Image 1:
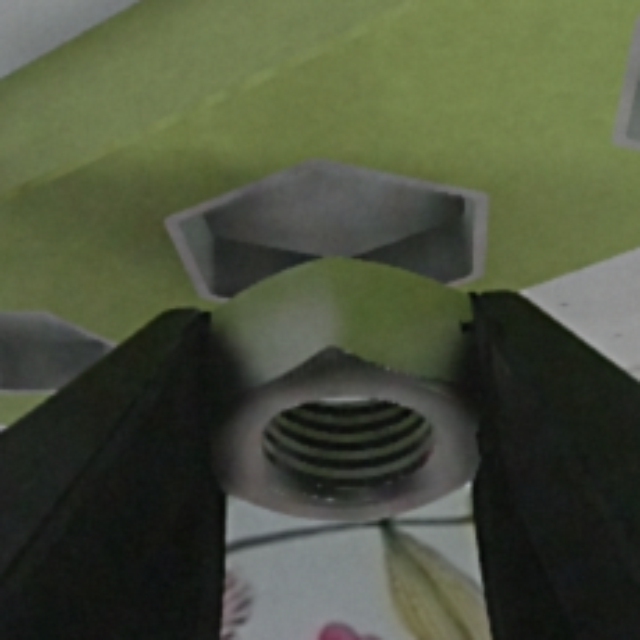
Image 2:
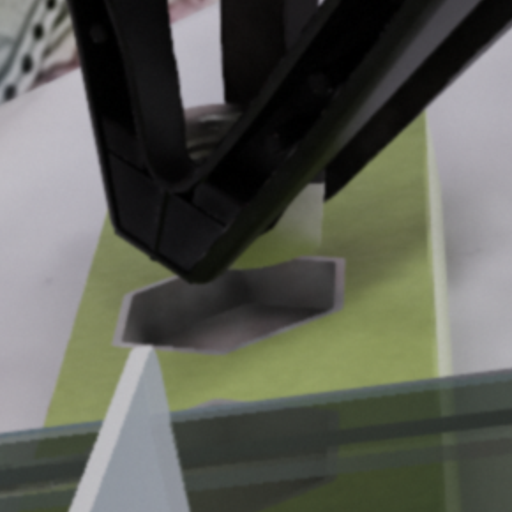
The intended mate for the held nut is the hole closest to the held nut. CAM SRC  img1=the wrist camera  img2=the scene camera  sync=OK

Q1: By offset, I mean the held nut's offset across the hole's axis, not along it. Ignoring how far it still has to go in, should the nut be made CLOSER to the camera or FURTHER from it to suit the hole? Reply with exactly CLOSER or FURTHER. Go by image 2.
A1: FURTHER

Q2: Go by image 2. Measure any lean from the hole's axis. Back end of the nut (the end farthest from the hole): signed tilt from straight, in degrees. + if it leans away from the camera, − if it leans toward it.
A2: -10.6°

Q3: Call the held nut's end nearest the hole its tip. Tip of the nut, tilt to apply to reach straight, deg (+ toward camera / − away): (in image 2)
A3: 10.6°

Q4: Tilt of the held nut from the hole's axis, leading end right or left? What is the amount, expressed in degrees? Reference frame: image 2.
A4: Left, 13.2 degrees

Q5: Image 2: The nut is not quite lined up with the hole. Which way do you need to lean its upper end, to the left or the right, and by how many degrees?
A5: To the left, 13.2°
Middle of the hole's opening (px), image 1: (333, 251)
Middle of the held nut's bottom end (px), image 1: (342, 346)
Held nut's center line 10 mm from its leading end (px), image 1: (346, 436)
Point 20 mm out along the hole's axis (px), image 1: (344, 446)
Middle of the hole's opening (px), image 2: (229, 301)
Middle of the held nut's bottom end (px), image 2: (229, 225)
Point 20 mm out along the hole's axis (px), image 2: (198, 161)
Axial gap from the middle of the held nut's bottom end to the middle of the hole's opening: 11.4 mm
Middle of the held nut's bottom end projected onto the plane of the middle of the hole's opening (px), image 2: (246, 304)
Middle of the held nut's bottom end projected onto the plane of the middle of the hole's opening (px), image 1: (336, 237)
